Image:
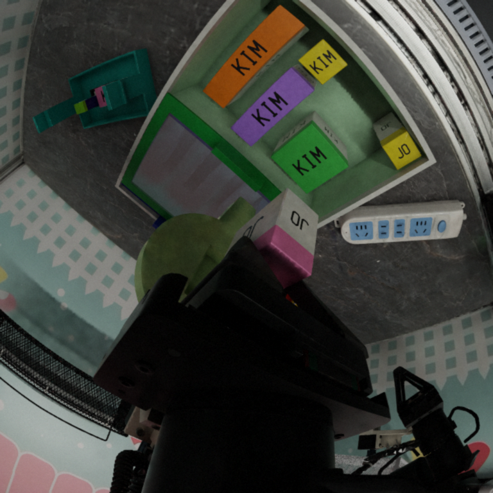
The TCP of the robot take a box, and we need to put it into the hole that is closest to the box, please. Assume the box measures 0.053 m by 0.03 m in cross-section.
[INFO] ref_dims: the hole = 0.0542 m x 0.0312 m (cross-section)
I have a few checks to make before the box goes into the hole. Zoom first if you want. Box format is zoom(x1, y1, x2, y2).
zoom(160, 170, 370, 380)
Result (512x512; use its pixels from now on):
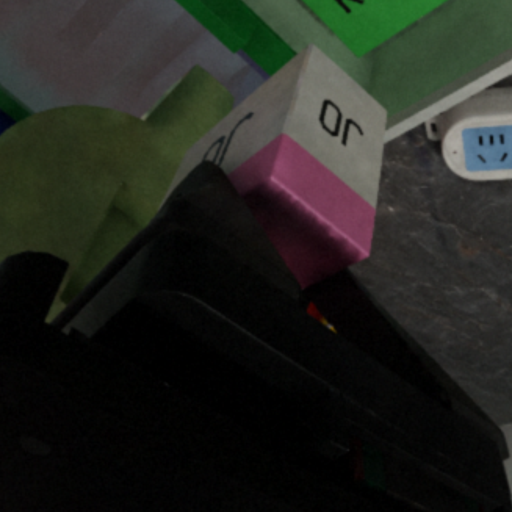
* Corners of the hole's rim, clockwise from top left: (122, 180), (185, 230), (134, 350), (58, 299)
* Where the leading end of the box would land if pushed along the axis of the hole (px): (132, 270)
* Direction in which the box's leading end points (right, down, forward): [-0.58, 0.44, 0.69]
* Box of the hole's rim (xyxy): [58, 180, 185, 350]
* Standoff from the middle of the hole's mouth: 37.1 mm
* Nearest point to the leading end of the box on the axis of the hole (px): (192, 226)
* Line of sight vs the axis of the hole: 37°
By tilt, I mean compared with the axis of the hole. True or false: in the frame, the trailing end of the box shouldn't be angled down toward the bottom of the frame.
False
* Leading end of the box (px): (197, 236)
